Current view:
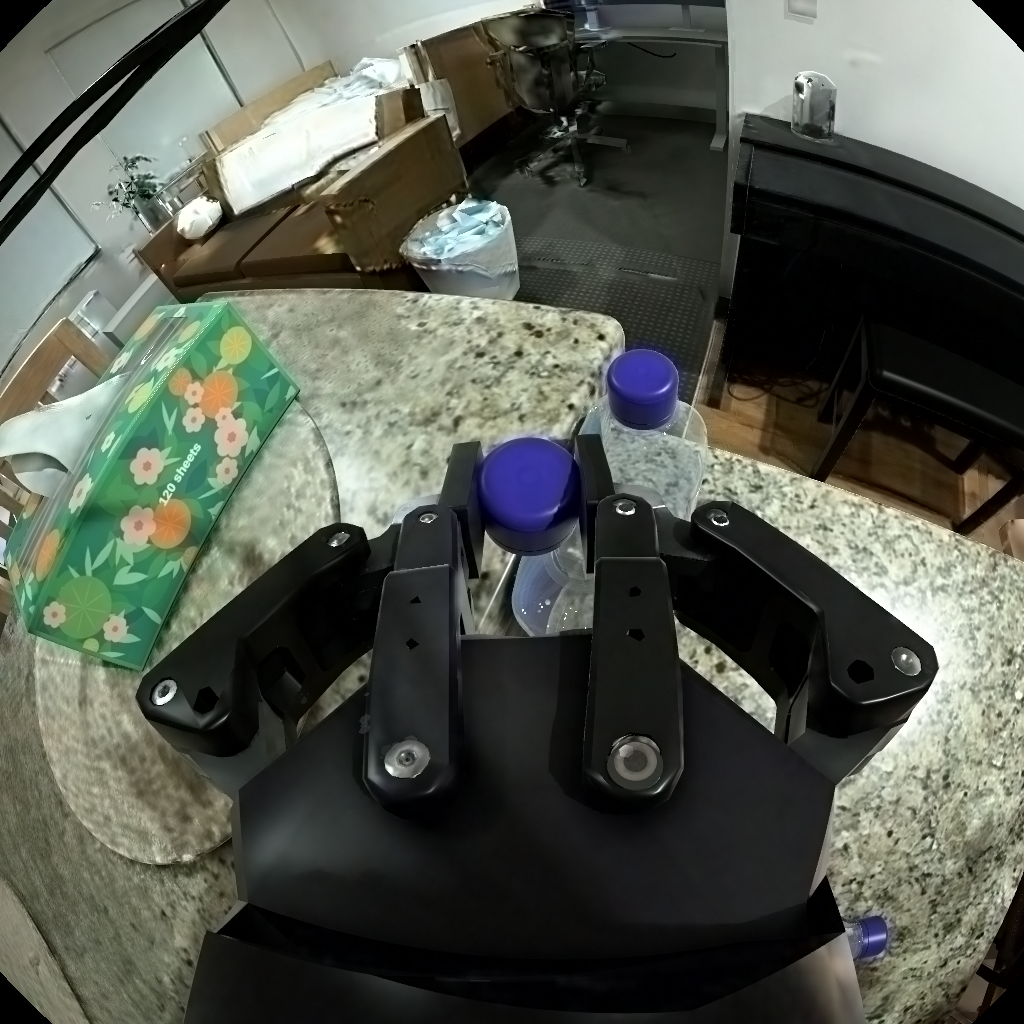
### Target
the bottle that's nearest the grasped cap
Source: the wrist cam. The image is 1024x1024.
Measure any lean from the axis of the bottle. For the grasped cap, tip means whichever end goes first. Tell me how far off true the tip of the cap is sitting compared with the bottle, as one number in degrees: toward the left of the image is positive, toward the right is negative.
10°
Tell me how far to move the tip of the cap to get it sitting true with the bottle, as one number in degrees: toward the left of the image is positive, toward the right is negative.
-10°
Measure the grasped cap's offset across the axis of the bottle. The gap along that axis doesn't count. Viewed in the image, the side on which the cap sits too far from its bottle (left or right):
Left
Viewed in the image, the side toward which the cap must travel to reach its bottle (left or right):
Right
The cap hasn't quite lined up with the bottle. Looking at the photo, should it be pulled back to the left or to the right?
It should be pulled back to the right.
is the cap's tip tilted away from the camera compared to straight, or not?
yes
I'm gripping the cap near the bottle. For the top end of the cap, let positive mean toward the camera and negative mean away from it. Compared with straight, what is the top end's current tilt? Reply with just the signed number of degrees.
2
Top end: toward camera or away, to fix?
away
